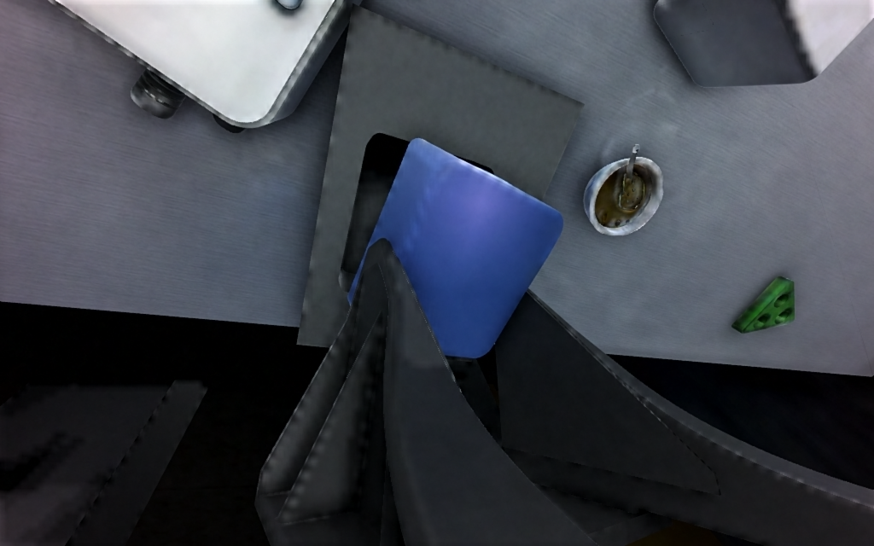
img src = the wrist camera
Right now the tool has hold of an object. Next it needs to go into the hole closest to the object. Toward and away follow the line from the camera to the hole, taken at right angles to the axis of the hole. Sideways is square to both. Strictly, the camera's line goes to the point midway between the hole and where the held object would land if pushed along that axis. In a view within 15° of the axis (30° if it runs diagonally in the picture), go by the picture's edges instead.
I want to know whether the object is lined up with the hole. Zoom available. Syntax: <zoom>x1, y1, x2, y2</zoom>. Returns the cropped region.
<zoom>270, 40, 640, 410</zoom>
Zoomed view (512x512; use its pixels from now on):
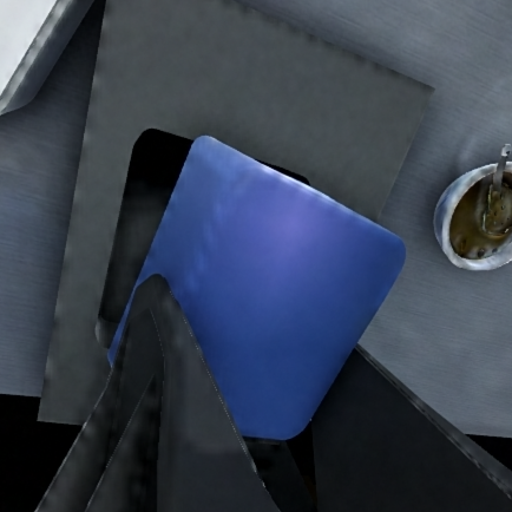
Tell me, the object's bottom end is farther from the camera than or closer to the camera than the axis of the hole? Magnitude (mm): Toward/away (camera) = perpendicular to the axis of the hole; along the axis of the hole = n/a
Farther, 3.7 mm
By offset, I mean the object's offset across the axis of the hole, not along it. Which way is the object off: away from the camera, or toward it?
away
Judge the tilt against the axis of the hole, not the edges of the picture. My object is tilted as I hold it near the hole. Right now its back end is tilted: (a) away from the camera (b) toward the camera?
a
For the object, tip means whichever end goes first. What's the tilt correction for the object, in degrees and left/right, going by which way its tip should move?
9° right
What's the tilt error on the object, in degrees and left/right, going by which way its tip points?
9° left
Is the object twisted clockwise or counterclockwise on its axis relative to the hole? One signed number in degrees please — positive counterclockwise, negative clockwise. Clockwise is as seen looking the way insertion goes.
-9
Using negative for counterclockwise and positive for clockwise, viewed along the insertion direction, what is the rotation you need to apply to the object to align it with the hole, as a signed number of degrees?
-9°
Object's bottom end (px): [226, 280]
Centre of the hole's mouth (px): [201, 265]
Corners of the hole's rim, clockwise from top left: [138, 121], [319, 179], [247, 370], [91, 346]
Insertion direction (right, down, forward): [-0.21, -0.45, 0.87]
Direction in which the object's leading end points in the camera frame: [-0.39, -0.47, 0.79]
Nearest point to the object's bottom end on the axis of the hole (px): [206, 277]
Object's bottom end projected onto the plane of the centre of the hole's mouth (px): [219, 268]
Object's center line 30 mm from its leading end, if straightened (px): [248, 322]
